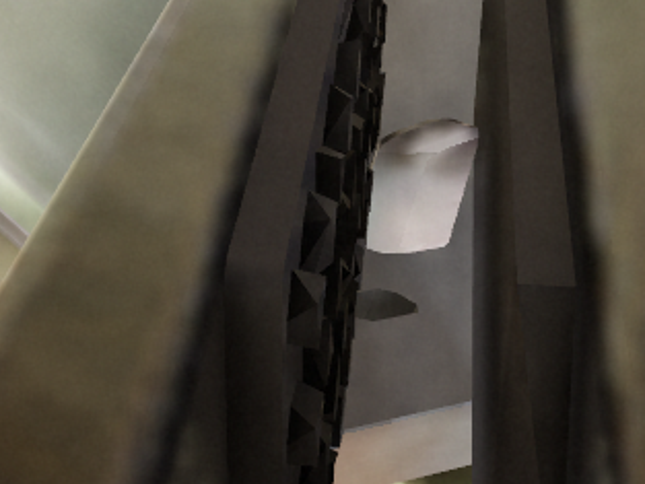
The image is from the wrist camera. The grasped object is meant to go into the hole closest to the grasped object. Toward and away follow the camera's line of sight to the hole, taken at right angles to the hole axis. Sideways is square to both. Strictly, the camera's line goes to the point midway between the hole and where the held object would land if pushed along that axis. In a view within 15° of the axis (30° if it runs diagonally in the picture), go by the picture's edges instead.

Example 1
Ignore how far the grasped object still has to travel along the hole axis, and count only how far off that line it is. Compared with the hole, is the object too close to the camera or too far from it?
Too close
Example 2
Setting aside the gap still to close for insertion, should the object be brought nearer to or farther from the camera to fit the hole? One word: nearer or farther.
farther
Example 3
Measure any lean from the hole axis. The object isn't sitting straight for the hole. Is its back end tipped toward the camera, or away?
Away
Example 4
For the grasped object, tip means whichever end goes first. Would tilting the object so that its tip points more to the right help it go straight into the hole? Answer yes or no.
no
